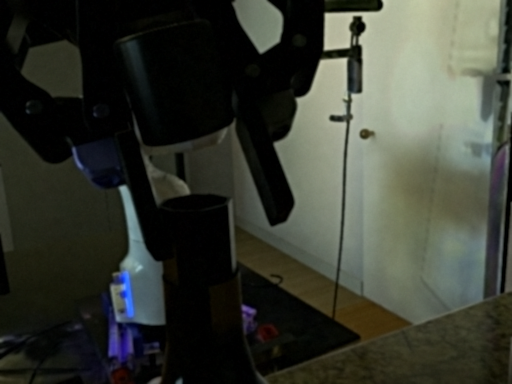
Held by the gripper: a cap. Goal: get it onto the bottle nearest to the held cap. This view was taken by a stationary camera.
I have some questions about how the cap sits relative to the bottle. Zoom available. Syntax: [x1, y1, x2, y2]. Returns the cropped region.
[90, 0, 340, 250]
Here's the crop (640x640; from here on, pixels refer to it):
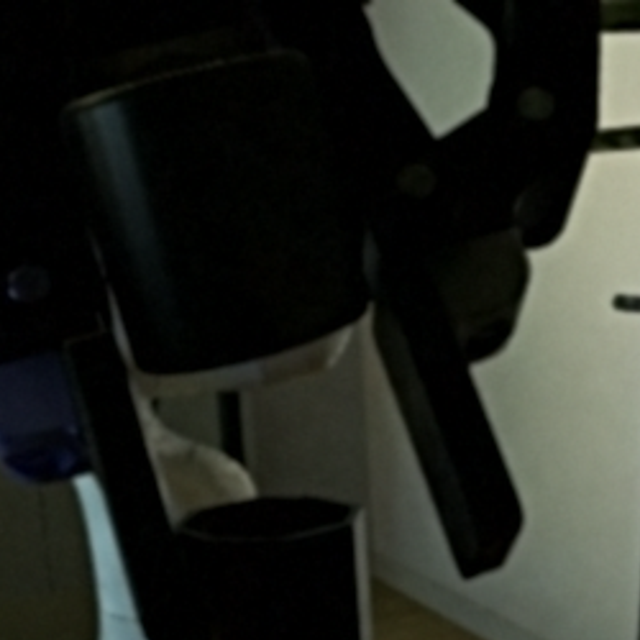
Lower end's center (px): [256, 342]
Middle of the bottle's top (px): [269, 516]
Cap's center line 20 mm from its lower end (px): [211, 186]
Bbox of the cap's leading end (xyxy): [138, 307, 372, 380]
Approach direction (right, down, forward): [0.05, 0.97, 0.22]
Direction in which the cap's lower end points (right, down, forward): [0.23, 0.93, 0.30]
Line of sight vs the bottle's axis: 76.6 degrees
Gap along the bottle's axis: 23 mm
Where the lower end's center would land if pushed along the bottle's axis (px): [269, 516]
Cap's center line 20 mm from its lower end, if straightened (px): [243, 181]

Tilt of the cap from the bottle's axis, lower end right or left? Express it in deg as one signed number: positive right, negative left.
+11.4

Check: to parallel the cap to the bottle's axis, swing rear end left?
No

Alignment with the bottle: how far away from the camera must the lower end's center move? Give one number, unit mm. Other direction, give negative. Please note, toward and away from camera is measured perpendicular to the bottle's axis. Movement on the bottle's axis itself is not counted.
0

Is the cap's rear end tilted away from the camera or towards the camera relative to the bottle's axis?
Towards

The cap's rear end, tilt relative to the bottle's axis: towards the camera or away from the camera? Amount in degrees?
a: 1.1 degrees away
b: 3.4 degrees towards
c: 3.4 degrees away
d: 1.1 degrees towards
b
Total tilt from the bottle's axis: 11.9 degrees
